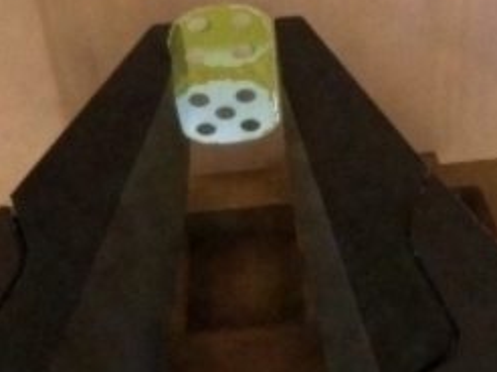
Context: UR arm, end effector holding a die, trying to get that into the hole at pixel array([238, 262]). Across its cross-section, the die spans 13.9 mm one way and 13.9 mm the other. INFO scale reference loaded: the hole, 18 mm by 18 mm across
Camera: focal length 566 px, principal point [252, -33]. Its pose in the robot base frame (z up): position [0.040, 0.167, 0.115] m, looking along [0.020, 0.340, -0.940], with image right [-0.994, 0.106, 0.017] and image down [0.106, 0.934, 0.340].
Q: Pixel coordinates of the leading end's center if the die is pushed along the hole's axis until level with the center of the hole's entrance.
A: [245, 187]
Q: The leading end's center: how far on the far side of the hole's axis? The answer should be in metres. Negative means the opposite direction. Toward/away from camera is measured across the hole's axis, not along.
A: 0.0123
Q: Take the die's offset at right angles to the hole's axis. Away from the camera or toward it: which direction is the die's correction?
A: Toward the camera.
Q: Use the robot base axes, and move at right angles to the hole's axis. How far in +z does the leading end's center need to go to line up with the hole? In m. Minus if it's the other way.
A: 0.0123
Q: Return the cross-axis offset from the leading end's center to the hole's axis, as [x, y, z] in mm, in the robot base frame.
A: [1.4, 2.8, 12.3]
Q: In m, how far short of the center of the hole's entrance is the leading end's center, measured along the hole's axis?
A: 0.0193 m
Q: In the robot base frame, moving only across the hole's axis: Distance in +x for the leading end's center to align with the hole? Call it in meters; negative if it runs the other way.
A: 0.0014
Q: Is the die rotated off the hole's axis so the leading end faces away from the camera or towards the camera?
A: Away
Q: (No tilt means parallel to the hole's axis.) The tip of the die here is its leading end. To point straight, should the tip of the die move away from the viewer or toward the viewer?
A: toward
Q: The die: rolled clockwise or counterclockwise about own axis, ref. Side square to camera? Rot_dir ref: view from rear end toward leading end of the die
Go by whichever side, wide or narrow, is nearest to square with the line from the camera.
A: Clockwise
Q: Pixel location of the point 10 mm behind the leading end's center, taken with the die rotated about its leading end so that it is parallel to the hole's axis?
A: [223, 53]
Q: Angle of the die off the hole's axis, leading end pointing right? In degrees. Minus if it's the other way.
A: 1
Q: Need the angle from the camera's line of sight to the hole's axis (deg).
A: 30 degrees
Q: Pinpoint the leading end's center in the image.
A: [231, 104]
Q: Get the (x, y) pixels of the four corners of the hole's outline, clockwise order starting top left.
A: [182, 213], [293, 202], [307, 322], [173, 334]
